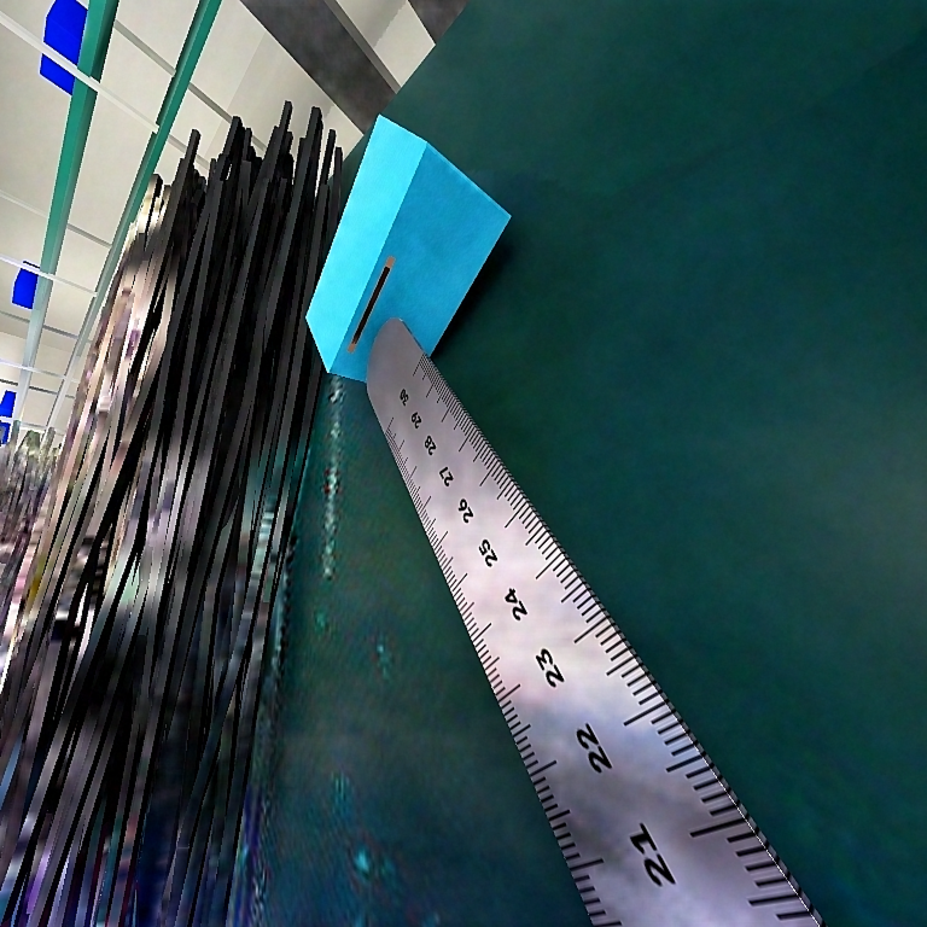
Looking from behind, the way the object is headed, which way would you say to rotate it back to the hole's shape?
Clockwise.
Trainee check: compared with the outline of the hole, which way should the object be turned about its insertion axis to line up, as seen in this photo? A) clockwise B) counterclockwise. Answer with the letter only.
A
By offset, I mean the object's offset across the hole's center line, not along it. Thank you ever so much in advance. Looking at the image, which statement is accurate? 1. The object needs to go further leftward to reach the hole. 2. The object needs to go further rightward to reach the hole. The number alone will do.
2
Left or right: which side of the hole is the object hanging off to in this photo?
left
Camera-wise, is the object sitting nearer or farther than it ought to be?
farther
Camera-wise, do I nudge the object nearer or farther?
nearer
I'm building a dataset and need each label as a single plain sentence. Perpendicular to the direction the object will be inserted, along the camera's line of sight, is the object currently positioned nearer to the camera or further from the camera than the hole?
It is positioned further from the camera.
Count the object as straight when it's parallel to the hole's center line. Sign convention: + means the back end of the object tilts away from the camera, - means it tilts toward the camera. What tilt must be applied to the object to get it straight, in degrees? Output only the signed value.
+5
